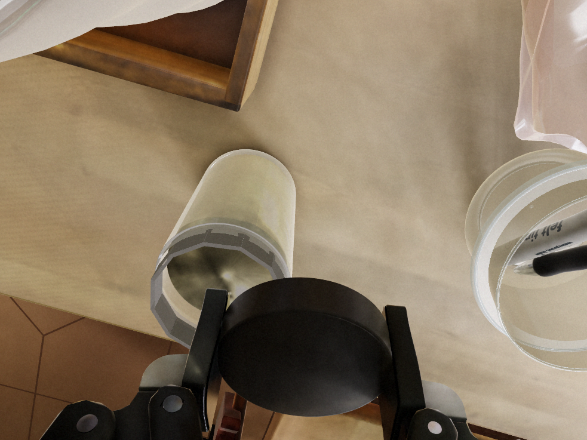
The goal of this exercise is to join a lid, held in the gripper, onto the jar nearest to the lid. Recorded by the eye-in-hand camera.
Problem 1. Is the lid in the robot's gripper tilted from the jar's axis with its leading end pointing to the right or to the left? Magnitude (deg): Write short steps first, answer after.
Leading end at (305, 334)
10 mm back along its center line: (304, 361)
If it were straight, that would be at (304, 356)
The difference has a component of 0.8 px to the right
At about 3.35 px/mm, that's 0.8 / 3.35 = 0.2 mm
Its tail end leans asin(0.2 / 10) = 1° that way, so its leading end points to the left
=> Left, 1°
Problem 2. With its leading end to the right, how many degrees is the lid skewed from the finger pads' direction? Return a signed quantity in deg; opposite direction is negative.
0
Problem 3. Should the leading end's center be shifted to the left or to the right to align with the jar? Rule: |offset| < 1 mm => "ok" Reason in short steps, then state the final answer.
Leading end at (305, 334), jar at (217, 303)
Gap along the axis ≈ 11.1 mm
Pushed straight on, it lands at (305, 312)
Its miss has a component of 89.0 px to the right
Scale that way ≈ 2.98 px/mm
Offset = 89.0 / 2.98 = 29.9 mm
=> Left
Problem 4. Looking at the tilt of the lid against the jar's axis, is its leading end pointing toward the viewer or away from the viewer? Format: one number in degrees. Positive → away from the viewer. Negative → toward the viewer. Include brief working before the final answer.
If it were straight, the lid would be seen about 39° from end-on
It's seen about 51° from end-on
Its tail end leans 51 - 39 = 12° away from the viewer, so its leading end points toward the viewer
=> -12
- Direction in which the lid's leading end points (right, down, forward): [0.04, -0.57, 0.82]
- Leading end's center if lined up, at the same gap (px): (210, 323)
